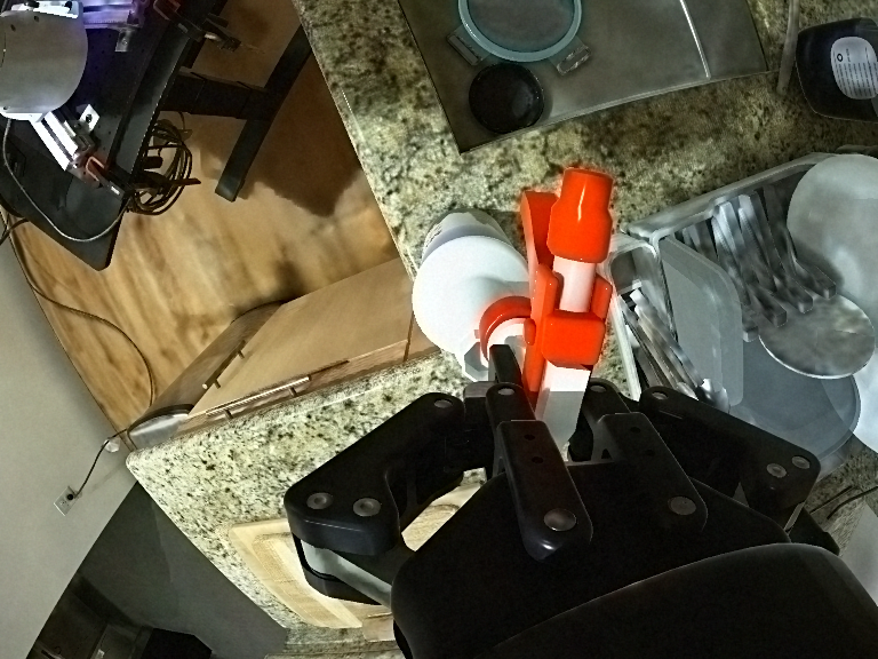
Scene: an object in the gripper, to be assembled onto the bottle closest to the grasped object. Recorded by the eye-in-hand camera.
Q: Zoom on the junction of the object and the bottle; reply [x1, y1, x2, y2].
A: [430, 200, 680, 450]
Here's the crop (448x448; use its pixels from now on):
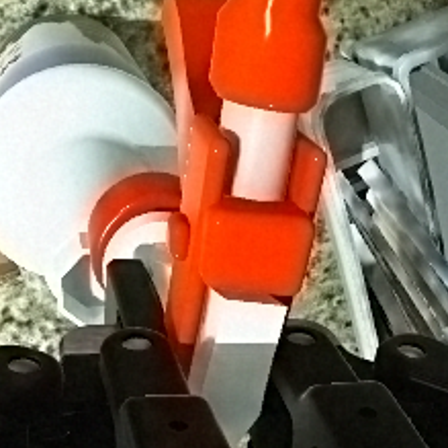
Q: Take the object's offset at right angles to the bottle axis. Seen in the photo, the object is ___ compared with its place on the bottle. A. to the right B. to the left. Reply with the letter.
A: A
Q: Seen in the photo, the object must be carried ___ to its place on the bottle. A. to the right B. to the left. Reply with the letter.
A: B
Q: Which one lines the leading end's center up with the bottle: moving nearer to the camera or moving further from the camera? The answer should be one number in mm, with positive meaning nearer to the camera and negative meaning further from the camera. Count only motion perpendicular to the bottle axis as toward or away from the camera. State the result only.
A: -15.7
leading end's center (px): (150, 231)
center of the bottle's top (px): (103, 289)
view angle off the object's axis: 26°
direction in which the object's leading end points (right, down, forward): [0.01, -0.42, 0.91]
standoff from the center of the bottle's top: 5.1 mm
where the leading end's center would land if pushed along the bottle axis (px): (147, 223)
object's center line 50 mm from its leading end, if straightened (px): (185, 332)
